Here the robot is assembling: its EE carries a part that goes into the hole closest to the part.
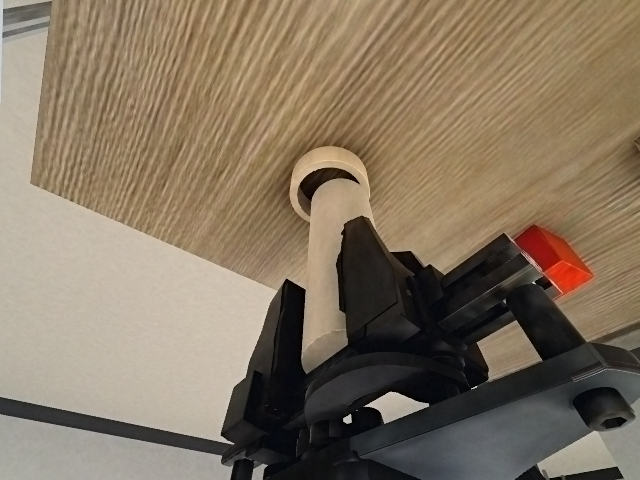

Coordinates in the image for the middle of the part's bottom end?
[339, 204]
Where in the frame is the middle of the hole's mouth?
[329, 196]
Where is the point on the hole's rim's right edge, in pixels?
[362, 195]
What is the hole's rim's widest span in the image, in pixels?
64
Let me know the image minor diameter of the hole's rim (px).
53
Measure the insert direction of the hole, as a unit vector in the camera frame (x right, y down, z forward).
[0.02, -0.67, 0.74]
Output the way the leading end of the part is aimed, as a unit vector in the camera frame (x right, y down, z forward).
[0.01, -0.57, 0.82]
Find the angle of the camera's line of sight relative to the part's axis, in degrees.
29
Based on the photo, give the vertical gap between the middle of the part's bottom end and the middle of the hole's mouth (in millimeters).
2.9
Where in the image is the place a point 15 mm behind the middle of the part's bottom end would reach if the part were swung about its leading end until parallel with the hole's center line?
[340, 223]
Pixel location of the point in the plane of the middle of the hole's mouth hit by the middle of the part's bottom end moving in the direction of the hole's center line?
[339, 201]
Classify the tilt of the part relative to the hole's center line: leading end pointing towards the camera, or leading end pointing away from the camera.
Away
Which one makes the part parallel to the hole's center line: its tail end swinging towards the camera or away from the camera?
Away
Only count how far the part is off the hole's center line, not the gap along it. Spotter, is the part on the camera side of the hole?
No
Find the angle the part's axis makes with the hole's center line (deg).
8
